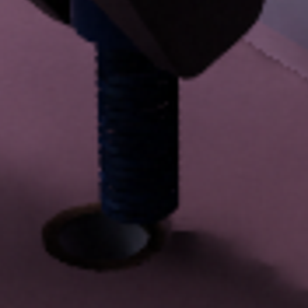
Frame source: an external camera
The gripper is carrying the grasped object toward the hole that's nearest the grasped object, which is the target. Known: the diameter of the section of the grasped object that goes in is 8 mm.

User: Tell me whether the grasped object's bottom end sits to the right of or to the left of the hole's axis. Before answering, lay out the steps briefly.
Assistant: Lower end at (139, 203), hole at (103, 235)
Gap along the axis ≈ 3.8 mm
Pushed straight in, it lands at (139, 236)
Its miss has a component of 36.2 px to the right
Scale that way ≈ 9.86 px/mm
Offset = 36.2 / 9.86 = 3.7 mm
Answer: right

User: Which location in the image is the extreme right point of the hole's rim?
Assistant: (149, 234)

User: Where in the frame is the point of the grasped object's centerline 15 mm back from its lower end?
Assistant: (137, 70)

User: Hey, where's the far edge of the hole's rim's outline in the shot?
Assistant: (103, 211)

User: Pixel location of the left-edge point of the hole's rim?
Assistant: (57, 236)

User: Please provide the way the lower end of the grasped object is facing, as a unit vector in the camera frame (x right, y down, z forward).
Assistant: [0.00, 0.88, 0.47]

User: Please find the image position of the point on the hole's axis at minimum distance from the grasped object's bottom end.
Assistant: (102, 203)

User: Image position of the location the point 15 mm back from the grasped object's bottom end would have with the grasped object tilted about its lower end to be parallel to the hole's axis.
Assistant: (138, 70)

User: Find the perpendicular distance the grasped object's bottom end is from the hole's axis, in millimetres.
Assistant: 3.7 mm
